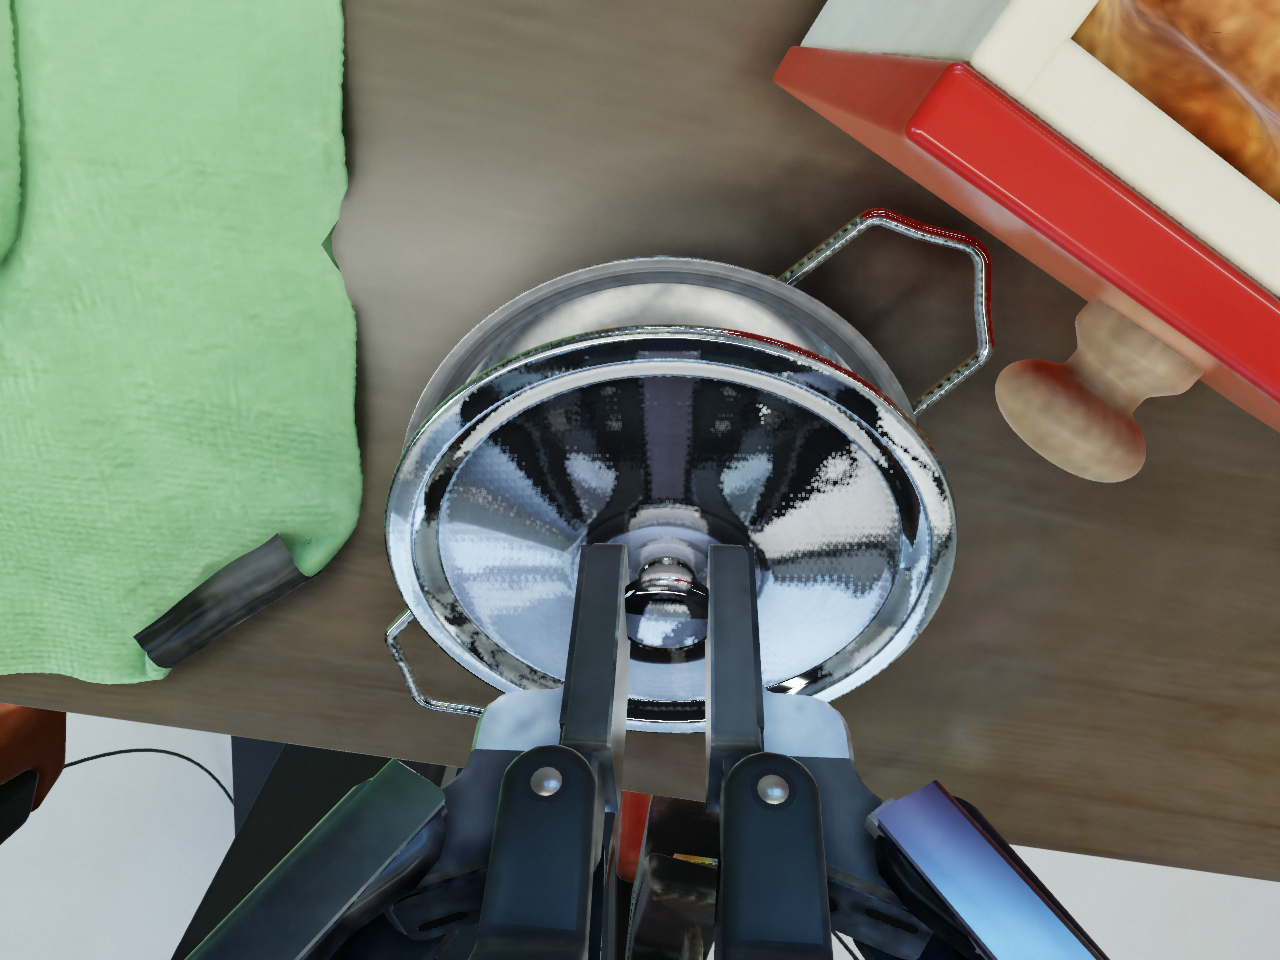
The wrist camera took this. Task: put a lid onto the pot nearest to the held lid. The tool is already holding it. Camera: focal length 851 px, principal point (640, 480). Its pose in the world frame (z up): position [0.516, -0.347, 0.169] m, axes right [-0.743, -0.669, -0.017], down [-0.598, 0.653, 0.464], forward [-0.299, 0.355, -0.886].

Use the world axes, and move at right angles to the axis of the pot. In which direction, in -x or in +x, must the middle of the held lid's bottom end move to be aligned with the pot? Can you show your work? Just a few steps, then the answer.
Move right ≈ -0.9 mm, along [-0.72, -0.69, 0.00]
Move away from the camera ≈ -1.8 mm, along [-0.69, 0.72, 0.00]
x: -0.9 × -0.72 + -1.8 × -0.69 = 1.9 mm
So: +x
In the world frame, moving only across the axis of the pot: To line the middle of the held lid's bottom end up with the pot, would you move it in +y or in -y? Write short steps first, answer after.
Move right ≈ -0.9 mm, along [-0.72, -0.69, 0.00]
Move away from the camera ≈ -1.8 mm, along [-0.69, 0.72, 0.00]
y: -0.9 × -0.69 + -1.8 × 0.72 = -0.7 mm
So: -y
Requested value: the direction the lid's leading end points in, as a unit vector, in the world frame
[0.13, -0.18, -0.97]
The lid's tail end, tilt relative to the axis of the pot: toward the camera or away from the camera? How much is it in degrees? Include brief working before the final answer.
If it were straight, the lid would be seen about 33° from end-on
It's seen about 46° from end-on
Its tail end leans 46 - 33 = 13° away from the camera, so its leading end points toward the camera
So: 13° away
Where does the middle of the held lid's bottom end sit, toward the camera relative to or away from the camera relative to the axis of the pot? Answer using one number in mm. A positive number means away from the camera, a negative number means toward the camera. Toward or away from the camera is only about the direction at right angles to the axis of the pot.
1.8
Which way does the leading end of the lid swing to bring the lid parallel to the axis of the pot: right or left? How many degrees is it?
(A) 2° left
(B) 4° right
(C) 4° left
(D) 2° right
A
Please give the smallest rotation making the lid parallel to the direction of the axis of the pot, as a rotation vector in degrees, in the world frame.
[11, 8, 0]
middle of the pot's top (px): (661, 521)
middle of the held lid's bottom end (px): (667, 564)
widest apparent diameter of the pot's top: 530 px
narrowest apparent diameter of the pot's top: 460 px
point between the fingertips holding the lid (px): (667, 584)
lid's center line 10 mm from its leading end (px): (666, 607)
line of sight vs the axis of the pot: 30°
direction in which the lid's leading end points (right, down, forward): [0.04, -0.65, 0.76]
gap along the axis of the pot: 12.0 mm
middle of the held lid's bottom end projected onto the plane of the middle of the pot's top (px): (666, 529)
